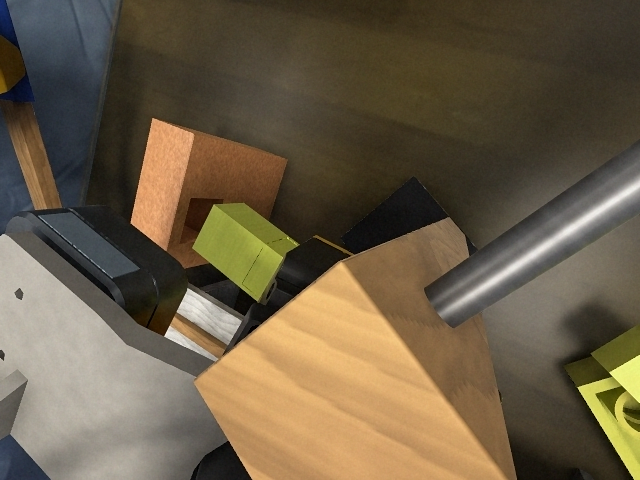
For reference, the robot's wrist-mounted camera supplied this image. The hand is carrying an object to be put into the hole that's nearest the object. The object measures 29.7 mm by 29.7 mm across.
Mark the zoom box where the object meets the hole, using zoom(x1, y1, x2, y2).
zoom(80, 150, 300, 370)
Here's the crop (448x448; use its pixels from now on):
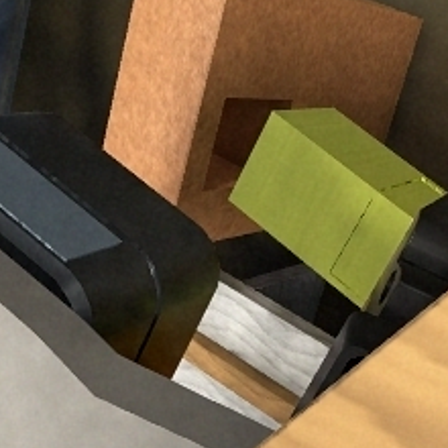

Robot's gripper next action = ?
Tilt the object's rear end 11 degrees toward the top of the picture and 8 degrees to the near side, pivoting on its leading end. Shift the object 2.4 mm toward the bottom of the picture and 18.5 mm to the far side. Then push it straight in.

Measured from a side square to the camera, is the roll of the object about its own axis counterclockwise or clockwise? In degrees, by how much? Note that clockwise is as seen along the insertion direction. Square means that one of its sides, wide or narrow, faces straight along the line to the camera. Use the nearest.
27 degrees counterclockwise

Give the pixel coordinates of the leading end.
(283, 151)

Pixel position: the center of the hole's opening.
(249, 143)

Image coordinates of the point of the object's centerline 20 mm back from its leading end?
(333, 190)

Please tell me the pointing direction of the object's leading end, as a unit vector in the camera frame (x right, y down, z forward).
[-0.79, -0.58, 0.21]

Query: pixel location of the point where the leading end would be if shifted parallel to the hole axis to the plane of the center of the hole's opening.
(218, 119)

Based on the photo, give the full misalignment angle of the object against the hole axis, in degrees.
14
